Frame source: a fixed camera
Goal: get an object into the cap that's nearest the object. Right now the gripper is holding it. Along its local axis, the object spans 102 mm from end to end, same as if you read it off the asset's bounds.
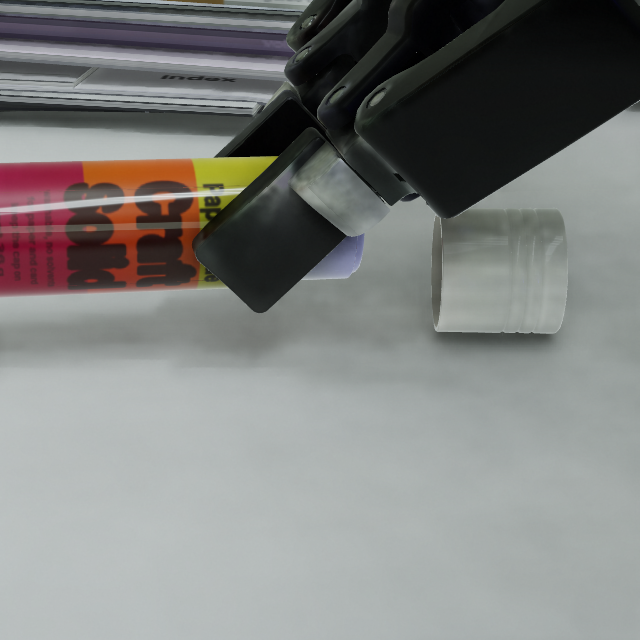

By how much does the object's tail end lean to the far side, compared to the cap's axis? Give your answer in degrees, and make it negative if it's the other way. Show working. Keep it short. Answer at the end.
If it were straight, the object would be seen about 88° from end-on
It's seen about 77° from end-on
Its tail end leans 88 - 77 = 11° to the near side, so its leading end points to the far side
Answer: -11
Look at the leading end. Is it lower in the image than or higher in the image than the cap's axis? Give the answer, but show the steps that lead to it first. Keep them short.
Leading end at (353, 219), cap at (436, 269)
Gap along the axis ≈ 19.8 mm
Pushed straight in, it lands at (440, 219)
Its miss has a component of 50.2 px toward the top of the picture
Scale that way ≈ 4.34 px/mm
Offset = 50.2 / 4.34 = 11.6 mm
Answer: Higher
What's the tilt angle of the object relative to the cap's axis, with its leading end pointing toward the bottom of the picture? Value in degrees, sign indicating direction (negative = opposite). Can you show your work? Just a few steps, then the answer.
Leading end at (353, 219)
50 mm back along its center line: (132, 226)
If it were straight, that would be at (133, 217)
The difference has a component of 9.7 px toward the bottom of the picture
At about 4.47 px/mm, that's 9.7 / 4.47 = 2.2 mm
Its tail end leans asin(2.2 / 50) = 3° that way, so its leading end points toward the top of the picture
Answer: -3
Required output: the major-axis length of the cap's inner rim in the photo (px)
115
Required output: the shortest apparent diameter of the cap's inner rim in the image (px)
11
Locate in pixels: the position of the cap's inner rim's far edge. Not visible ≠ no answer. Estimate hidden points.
(431, 268)
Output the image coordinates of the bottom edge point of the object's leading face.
(355, 272)
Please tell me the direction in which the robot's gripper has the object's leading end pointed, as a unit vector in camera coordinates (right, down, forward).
[0.98, -0.05, 0.19]
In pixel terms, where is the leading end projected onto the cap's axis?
(351, 269)
